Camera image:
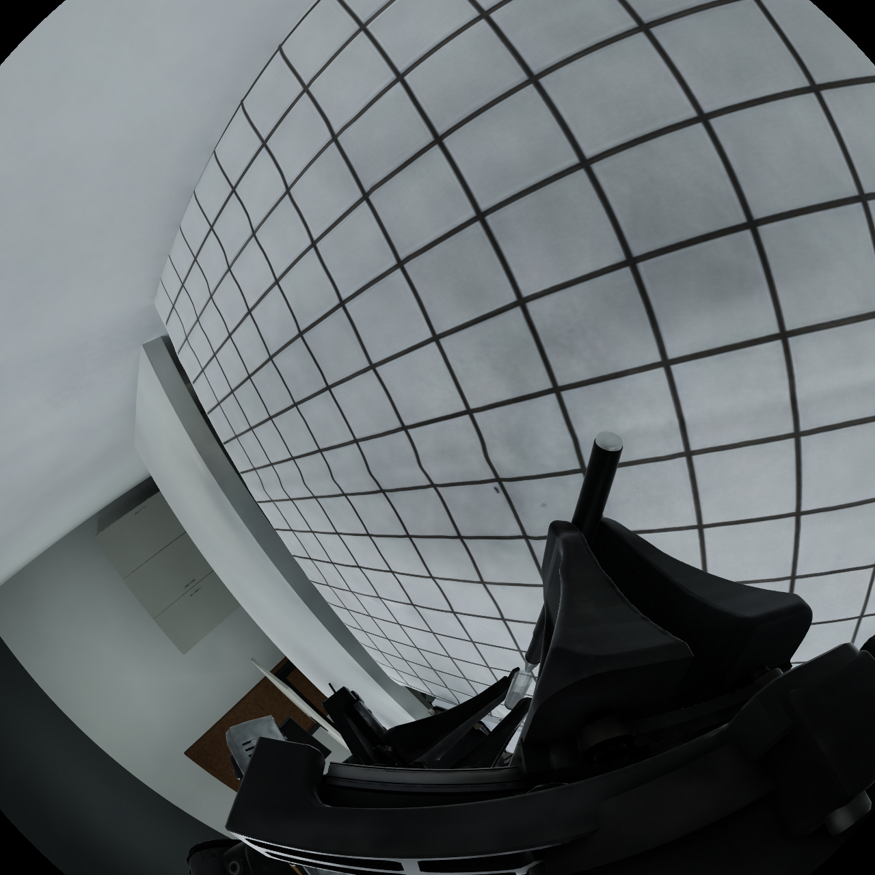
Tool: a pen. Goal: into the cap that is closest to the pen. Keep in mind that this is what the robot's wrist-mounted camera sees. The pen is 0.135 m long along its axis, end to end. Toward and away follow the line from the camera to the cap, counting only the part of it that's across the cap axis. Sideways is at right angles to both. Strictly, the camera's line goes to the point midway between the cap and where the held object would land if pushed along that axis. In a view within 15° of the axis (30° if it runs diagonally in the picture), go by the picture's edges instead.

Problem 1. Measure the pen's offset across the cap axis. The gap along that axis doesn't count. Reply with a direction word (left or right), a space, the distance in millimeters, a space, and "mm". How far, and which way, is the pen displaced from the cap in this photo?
right 0.9 mm
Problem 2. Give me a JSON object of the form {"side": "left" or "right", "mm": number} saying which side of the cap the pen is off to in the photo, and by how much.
{"side": "right", "mm": 0.9}
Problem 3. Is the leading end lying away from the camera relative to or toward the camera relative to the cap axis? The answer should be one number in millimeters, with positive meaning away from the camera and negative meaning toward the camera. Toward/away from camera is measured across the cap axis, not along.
2.5
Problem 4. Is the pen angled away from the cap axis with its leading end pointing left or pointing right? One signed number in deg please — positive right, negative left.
-1
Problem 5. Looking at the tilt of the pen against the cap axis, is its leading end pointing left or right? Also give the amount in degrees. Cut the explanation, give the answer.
left, 1 degree
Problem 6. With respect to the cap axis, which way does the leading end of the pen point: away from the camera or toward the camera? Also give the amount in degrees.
toward, 2 degrees
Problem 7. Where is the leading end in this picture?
[528, 669]
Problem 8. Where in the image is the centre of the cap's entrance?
[522, 678]
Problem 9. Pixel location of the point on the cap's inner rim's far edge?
[525, 671]
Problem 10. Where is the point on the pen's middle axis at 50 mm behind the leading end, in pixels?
[550, 618]
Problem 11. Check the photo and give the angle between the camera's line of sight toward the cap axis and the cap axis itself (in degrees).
23 degrees
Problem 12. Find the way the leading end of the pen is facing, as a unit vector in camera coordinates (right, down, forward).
[0.00, 0.85, 0.53]
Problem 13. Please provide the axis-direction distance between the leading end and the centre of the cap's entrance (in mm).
6.8 mm
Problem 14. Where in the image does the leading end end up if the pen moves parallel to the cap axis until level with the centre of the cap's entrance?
[526, 674]
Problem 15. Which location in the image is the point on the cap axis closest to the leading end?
[524, 673]
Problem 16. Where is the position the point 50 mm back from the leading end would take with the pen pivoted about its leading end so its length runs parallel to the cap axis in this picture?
[547, 621]
